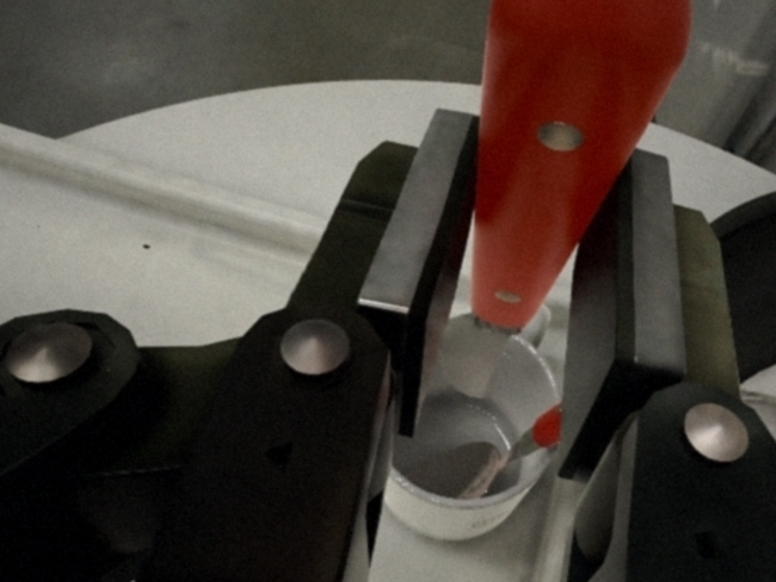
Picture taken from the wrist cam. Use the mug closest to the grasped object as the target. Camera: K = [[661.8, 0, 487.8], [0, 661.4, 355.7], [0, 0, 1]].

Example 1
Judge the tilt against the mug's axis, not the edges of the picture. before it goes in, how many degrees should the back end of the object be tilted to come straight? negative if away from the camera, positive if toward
-10.5°
